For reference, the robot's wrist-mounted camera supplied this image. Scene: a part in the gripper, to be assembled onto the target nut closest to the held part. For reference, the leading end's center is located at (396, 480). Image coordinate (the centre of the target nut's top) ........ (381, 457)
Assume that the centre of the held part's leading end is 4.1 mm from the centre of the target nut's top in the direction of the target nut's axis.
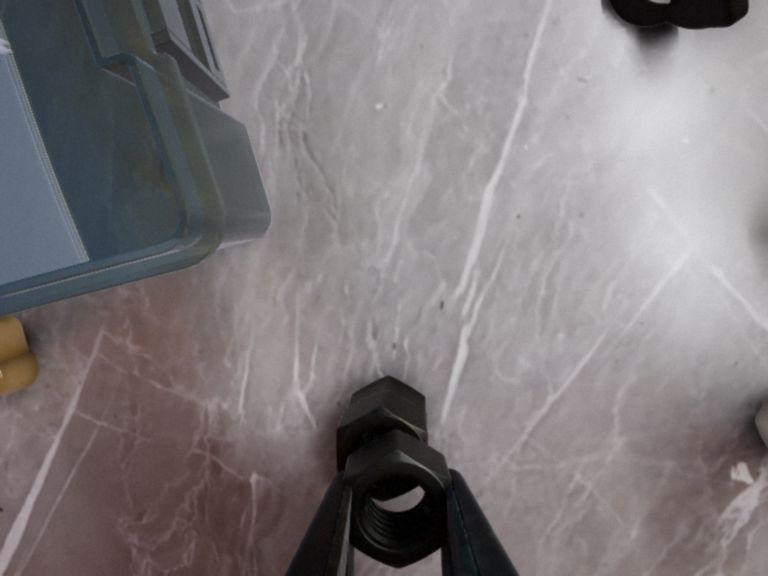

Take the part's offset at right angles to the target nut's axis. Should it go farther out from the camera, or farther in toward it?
Farther in toward the camera, 3.0 mm.

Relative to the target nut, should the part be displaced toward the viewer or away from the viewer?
Toward the viewer

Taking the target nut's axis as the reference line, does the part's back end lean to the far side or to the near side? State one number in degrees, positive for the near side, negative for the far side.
6

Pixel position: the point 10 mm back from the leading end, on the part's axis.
(397, 504)

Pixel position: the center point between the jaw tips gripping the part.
(396, 488)

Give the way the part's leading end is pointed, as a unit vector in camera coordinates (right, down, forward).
[0.01, -0.06, 1.00]

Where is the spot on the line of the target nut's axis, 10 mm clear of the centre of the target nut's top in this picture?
(377, 481)

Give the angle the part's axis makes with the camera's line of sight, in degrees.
29

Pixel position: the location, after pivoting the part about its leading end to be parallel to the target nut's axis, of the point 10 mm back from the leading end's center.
(394, 508)

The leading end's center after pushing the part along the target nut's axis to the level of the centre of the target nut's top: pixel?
(397, 470)

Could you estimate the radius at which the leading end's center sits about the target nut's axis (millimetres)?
5.4
